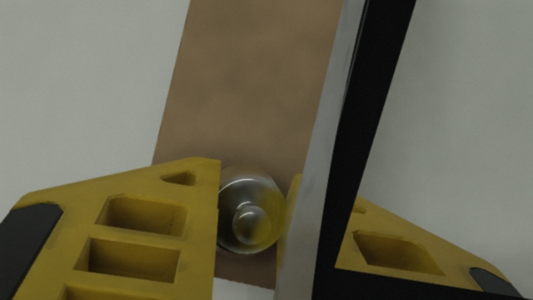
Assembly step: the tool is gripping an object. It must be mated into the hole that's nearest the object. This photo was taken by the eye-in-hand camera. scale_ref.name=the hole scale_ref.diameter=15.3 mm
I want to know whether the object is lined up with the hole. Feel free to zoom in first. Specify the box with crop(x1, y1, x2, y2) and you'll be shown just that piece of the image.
crop(150, 80, 350, 280)
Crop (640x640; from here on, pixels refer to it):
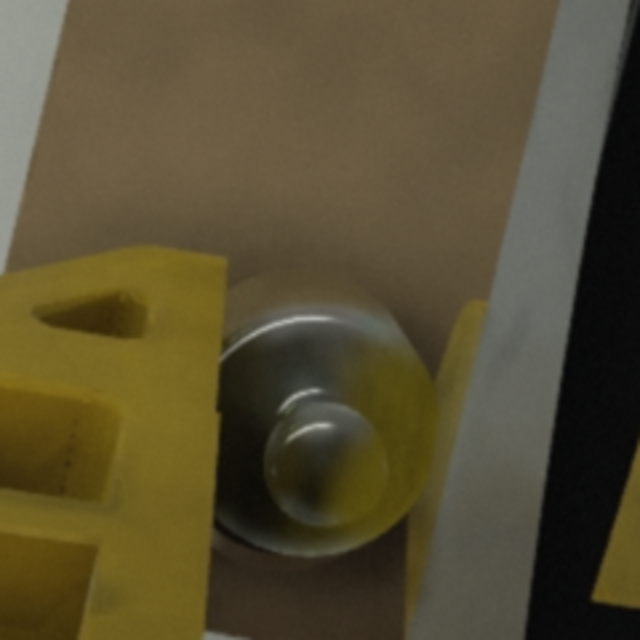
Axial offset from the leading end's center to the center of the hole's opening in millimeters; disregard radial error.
Hard to tell from nearly end-on: roughly 0 to 12 mm. A side view would help.
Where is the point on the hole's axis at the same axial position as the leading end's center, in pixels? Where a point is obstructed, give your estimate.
(284, 453)
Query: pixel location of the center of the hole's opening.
(284, 450)
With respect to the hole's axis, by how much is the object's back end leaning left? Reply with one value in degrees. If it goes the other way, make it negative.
-4.6
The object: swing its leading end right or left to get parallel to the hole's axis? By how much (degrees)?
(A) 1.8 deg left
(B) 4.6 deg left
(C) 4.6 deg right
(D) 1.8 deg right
C
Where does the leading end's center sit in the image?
(294, 381)
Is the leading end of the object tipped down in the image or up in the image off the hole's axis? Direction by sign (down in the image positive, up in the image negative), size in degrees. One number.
-13.3
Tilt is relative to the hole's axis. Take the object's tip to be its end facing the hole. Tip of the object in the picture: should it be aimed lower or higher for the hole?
lower
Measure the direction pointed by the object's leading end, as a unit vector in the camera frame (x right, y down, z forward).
[-0.12, -0.15, 0.98]
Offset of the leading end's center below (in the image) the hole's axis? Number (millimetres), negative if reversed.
-4.4
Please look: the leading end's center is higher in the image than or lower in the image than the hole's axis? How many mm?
higher, 4.4 mm
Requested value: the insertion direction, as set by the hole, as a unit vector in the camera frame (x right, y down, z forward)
[-0.04, 0.08, 1.00]
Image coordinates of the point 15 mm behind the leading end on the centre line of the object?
(316, 443)
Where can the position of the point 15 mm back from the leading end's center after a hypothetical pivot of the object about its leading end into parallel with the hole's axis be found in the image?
(295, 380)
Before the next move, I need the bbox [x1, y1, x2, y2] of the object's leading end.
[176, 265, 410, 495]
